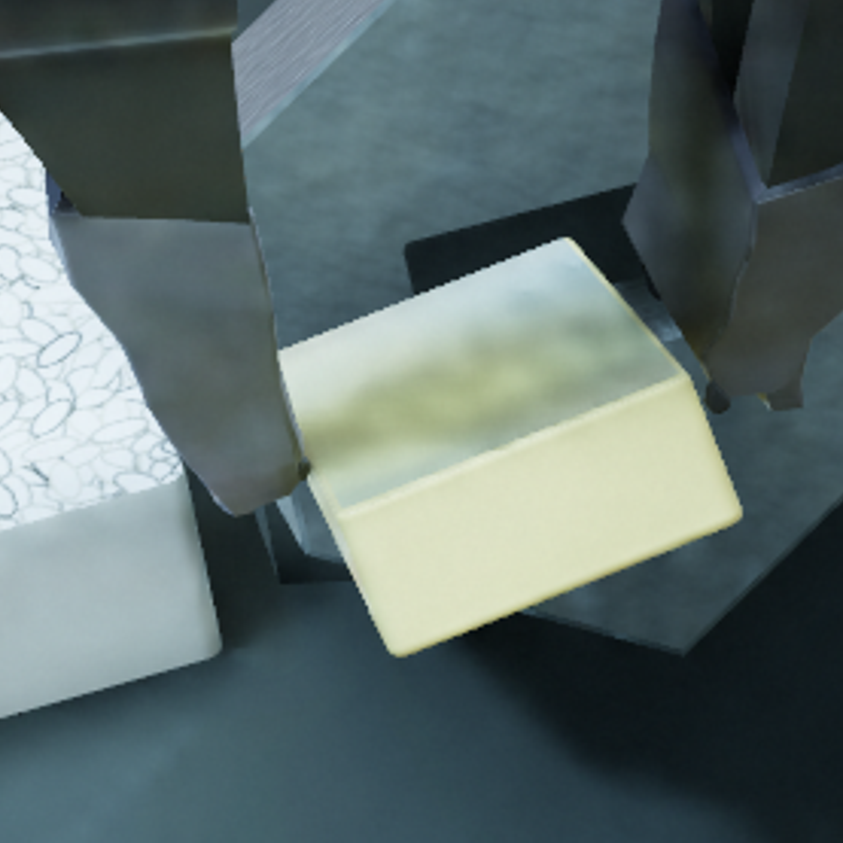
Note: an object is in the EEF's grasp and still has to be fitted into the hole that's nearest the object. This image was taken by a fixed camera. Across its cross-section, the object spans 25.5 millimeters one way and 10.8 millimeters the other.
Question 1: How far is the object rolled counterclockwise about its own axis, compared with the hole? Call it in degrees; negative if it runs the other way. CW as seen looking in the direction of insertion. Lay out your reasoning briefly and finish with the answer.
Across its leading end, its midline runs from (284, 423) to (595, 298)
Matched to the hole, that would run from (277, 403) to (601, 319)
So it's rolled about 7° counterclockwise
Final answer: +7

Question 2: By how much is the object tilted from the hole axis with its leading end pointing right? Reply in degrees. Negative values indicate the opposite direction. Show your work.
Leading end at (439, 361)
50 mm back along its center line: (503, 458)
If it were straight, that would be at (513, 455)
The difference has a component of 10.6 px left
At about 14.2 px/mm, that's 10.6 / 14.2 = 0.7 mm
Its rear end leans asin(0.7 / 50) = 1° that way, so its leading end points right
Final answer: +1

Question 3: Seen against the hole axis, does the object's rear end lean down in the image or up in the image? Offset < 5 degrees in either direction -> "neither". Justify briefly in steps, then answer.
Leading end at (439, 361)
50 mm back along its center line: (503, 458)
If it were straight, that would be at (513, 455)
The difference has a component of 2.7 px down in the image
At about 14.14 px/mm, that's 2.7 / 14.14 = 0.2 mm
Its rear end leans asin(0.2 / 50) = 0° that way
Final answer: neither

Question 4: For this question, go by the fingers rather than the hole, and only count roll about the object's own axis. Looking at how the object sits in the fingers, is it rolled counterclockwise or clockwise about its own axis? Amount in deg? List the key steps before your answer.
Across its leading end, its midline runs from (284, 423) to (595, 298)
Square in the fingers, that would run from (274, 383) to (605, 338)
So it's rolled about 14° counterclockwise
Final answer: Counterclockwise, 14 degrees

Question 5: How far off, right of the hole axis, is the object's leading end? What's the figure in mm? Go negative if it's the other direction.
-12.9

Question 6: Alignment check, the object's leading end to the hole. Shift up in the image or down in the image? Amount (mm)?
Up, 4.8 mm

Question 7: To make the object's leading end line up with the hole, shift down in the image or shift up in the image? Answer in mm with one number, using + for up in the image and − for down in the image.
+4.8
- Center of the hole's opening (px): (590, 278)
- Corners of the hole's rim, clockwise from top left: (401, 244), (741, 155), (779, 311), (440, 400)
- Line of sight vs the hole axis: 10 degrees
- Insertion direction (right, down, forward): [-0.09, -0.13, 0.99]

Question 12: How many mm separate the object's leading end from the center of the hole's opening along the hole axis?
Unclear from nearly end-on: about 0 to 58 mm. A side view would settle it.
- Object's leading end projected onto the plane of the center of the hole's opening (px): (424, 341)
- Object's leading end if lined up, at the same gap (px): (608, 296)
